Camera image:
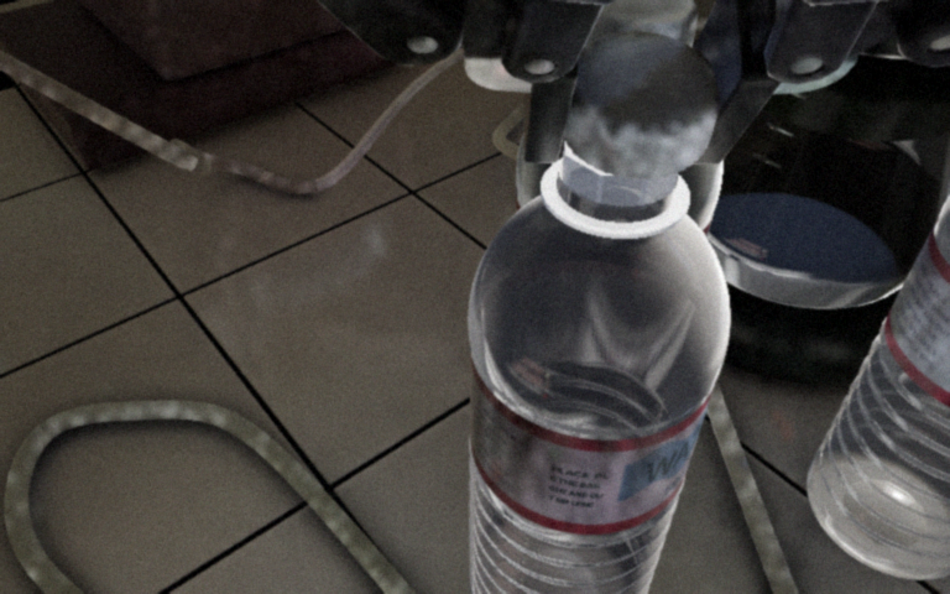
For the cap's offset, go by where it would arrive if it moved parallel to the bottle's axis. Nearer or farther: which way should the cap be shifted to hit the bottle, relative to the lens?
Farther
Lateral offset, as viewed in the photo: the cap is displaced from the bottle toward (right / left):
Right
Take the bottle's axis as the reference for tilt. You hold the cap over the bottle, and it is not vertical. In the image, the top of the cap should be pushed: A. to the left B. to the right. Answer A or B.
A
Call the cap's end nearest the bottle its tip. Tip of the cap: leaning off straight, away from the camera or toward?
Away
